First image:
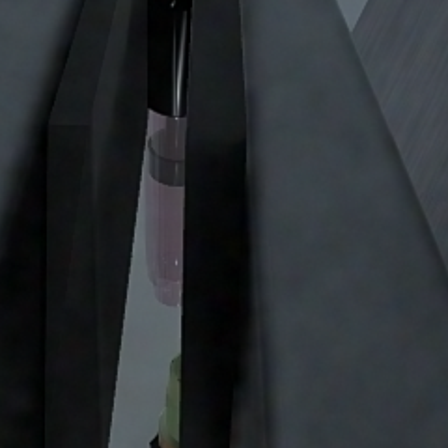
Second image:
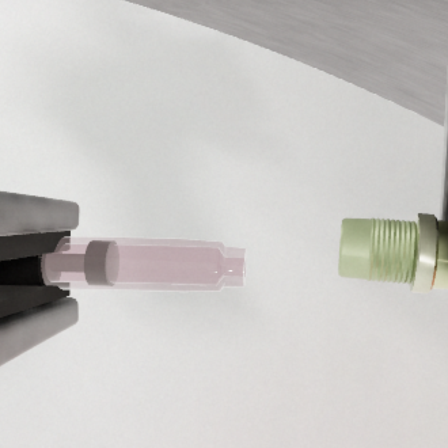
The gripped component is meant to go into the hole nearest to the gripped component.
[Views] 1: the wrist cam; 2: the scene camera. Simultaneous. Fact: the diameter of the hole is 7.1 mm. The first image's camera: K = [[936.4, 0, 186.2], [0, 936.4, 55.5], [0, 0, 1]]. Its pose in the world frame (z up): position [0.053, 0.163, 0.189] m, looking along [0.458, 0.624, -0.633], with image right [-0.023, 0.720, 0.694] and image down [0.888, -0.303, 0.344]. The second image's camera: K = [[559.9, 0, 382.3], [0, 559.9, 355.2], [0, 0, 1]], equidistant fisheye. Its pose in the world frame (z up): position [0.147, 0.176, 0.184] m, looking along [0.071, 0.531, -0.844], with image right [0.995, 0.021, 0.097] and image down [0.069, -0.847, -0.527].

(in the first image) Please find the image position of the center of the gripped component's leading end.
(175,290)
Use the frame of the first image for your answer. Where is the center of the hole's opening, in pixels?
(201,367)
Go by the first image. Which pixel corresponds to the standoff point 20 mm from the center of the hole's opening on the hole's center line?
(204,244)
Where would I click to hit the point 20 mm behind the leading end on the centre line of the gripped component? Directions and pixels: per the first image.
(176,165)
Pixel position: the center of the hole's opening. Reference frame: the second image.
(340,247)
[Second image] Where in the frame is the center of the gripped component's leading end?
(245,267)
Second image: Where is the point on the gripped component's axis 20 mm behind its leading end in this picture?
(110,263)
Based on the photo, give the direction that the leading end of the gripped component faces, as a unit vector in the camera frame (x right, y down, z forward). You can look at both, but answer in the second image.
[0.99, 0.04, 0.16]
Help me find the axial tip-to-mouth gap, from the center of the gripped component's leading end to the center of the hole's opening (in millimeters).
13.2
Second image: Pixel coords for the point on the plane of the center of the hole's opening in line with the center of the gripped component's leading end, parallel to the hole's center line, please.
(338,272)
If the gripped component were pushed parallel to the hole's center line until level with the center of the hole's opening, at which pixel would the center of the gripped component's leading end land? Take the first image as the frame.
(174,368)
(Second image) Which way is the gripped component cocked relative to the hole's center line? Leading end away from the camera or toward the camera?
away
